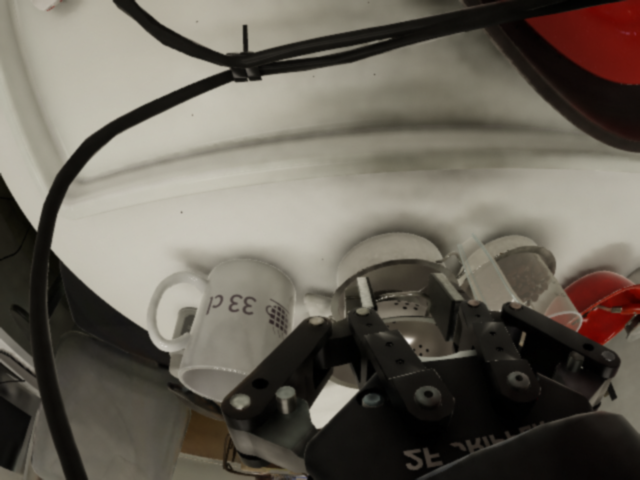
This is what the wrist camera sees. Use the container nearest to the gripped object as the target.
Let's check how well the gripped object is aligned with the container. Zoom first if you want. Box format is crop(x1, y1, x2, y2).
crop(240, 170, 490, 420)
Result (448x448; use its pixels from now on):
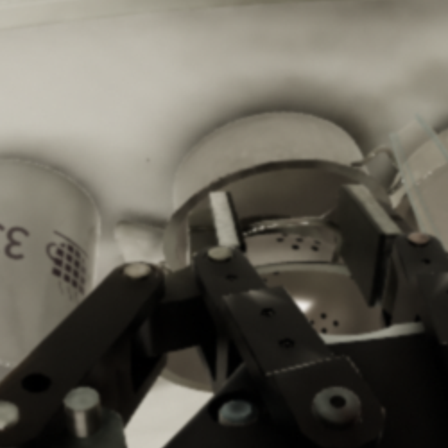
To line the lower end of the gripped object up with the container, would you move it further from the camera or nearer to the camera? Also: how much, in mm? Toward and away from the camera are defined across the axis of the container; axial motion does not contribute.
nearer, 0.4 mm
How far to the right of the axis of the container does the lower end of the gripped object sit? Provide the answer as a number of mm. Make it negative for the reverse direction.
-10.1
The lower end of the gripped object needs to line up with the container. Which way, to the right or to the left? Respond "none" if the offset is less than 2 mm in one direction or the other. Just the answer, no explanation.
right
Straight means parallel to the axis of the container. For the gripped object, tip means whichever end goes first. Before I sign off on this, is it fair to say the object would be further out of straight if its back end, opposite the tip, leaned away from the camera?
No
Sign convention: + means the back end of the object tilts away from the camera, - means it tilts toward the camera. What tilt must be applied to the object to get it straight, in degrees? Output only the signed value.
+3
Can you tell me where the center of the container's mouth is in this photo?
[280, 243]
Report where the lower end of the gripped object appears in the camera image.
[258, 258]
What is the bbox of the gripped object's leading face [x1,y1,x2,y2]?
[191, 213, 323, 295]
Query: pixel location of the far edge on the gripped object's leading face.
[264, 293]
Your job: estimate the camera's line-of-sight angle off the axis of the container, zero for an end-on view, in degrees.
55 degrees
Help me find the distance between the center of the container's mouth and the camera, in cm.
23.7 cm
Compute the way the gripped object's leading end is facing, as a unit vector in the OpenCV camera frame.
[0.02, -0.63, 0.78]
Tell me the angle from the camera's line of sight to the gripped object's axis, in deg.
54 degrees
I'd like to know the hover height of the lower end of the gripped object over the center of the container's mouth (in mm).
5.6 mm
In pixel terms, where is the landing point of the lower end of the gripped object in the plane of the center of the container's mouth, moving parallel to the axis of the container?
[256, 247]
